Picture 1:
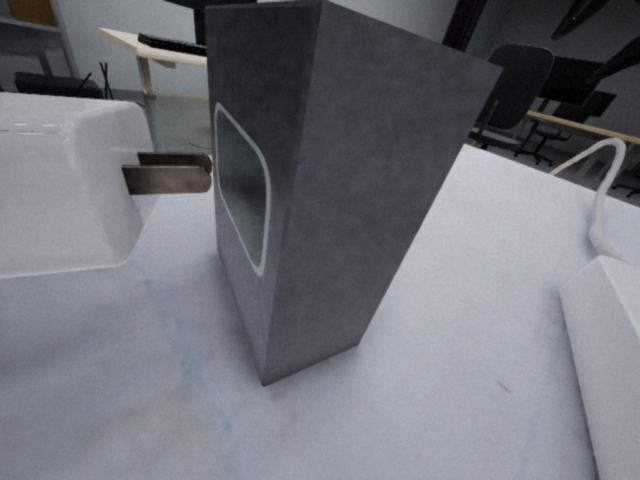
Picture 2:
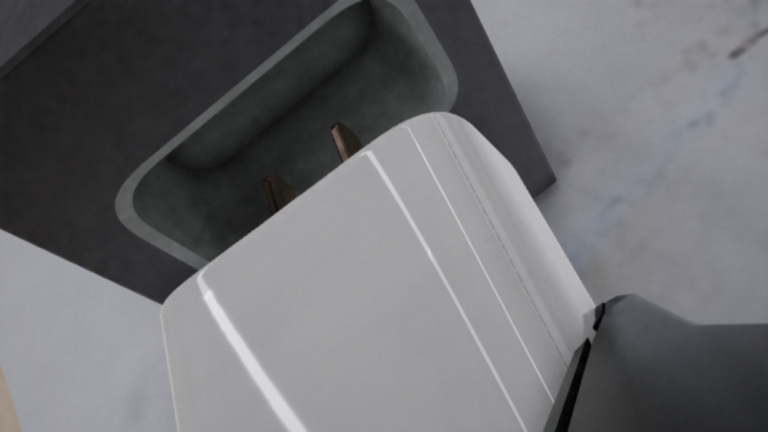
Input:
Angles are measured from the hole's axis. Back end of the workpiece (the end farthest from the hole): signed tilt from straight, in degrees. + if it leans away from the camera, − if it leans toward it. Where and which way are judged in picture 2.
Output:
5.7°
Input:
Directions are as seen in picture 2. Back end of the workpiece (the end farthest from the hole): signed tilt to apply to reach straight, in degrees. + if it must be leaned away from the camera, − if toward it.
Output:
-5.7°
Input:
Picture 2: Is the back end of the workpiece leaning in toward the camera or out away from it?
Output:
away
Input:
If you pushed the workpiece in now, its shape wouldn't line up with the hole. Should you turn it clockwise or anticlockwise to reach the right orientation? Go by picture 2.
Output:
Turn it clockwise.
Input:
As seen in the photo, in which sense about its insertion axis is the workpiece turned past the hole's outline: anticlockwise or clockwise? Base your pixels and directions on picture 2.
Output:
anticlockwise
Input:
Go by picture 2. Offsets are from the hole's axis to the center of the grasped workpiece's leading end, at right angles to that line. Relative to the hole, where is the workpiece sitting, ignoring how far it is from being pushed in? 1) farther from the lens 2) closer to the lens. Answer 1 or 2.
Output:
2
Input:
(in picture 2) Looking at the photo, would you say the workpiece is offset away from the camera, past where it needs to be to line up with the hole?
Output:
No
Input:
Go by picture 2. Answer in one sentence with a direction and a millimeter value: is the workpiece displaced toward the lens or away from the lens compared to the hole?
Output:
It is displaced 3.9 mm toward the lens.
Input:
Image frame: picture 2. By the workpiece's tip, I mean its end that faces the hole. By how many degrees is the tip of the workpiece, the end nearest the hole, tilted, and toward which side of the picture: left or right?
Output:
9.0° to the right
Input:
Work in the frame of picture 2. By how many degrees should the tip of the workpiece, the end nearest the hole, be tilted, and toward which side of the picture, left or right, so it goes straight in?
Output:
9.0° to the left
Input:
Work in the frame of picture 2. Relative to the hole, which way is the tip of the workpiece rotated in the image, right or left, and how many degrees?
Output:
Right, 9.0 degrees
